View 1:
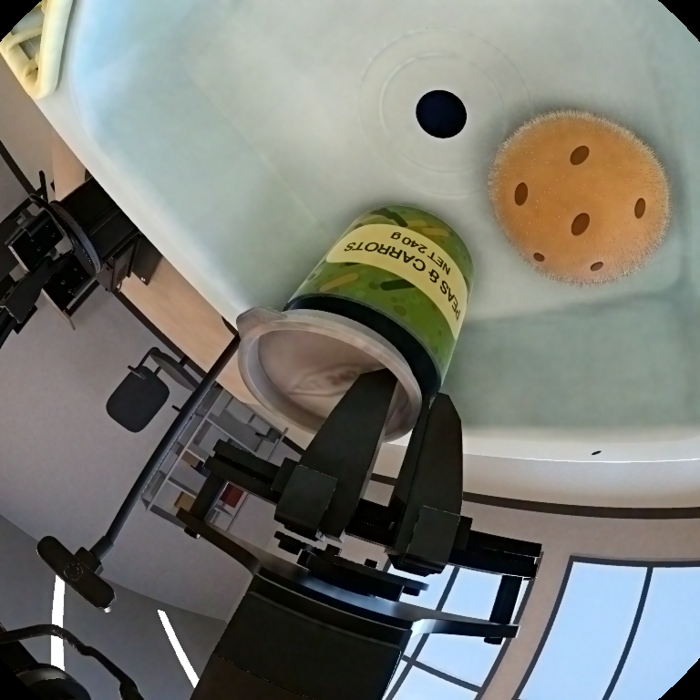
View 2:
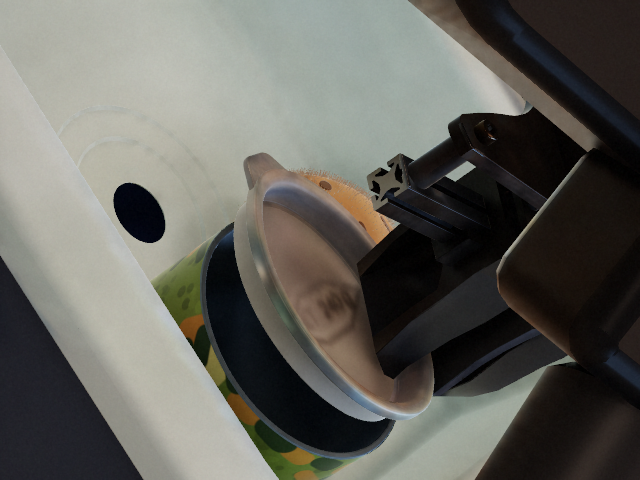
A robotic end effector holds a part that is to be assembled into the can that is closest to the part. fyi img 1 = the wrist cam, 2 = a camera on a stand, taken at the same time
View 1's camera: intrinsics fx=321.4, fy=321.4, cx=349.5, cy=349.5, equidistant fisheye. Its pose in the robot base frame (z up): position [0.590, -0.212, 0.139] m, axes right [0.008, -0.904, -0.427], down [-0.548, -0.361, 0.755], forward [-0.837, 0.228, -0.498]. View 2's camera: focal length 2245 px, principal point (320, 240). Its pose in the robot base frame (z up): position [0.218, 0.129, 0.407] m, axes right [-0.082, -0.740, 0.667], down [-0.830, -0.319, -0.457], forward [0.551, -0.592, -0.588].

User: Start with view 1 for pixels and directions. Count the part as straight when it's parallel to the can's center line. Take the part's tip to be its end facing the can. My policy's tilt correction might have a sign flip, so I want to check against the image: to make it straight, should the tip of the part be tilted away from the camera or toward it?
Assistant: The tip should be tilted toward the camera.
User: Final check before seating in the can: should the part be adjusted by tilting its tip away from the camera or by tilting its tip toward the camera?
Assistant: It should be adjusted by tilting its tip 11° toward the camera.
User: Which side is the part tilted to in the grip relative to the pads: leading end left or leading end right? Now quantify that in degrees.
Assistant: Left, 5 deg
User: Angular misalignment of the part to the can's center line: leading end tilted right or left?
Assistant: Left
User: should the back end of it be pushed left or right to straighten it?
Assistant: left
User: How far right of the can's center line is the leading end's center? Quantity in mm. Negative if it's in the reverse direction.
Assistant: -5
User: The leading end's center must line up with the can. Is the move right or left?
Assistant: Right
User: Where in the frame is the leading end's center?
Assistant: (331, 374)
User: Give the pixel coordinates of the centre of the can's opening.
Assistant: (356, 359)
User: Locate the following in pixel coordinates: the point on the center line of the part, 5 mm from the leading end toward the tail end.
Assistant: (327, 386)
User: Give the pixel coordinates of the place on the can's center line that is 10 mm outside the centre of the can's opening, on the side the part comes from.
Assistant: (344, 381)
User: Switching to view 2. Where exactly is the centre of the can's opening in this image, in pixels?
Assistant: (304, 335)
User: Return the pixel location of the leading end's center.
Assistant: (315, 310)
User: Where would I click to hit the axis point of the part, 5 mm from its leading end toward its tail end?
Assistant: (331, 299)
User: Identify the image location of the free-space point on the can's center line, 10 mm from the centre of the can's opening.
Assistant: (332, 316)
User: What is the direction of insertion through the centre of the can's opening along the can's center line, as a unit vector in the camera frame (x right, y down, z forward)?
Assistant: [-0.67, 0.46, 0.59]
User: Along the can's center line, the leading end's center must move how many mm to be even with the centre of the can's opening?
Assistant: 10 mm
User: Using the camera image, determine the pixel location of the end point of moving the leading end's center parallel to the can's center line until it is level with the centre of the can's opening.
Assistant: (288, 327)
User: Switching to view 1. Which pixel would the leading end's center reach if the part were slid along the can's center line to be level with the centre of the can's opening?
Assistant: (343, 354)
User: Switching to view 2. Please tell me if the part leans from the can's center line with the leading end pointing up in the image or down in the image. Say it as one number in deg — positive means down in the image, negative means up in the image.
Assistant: 0
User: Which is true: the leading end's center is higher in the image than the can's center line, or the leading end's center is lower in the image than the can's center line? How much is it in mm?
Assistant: Higher, 4 mm
